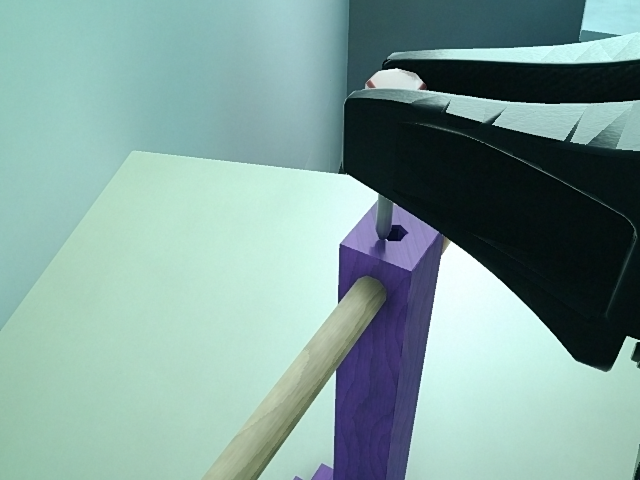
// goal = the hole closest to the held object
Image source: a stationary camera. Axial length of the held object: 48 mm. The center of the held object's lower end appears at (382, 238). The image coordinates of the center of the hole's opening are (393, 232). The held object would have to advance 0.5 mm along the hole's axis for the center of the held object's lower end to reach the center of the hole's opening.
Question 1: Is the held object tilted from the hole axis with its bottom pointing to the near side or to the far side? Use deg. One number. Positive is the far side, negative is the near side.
0

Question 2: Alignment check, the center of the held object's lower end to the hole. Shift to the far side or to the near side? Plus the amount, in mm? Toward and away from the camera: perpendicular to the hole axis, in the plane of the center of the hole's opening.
Far side, 3.2 mm

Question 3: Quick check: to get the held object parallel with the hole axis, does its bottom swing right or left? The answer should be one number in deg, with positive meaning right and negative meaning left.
0

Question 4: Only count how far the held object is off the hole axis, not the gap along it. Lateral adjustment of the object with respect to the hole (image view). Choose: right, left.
Right
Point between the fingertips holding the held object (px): (375, 109)
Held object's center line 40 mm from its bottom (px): (393, 111)
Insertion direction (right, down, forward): [0.00, 0.75, 0.66]
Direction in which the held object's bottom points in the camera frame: [-0.01, 0.75, 0.66]
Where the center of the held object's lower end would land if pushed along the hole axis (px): (382, 239)
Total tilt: 1 degree
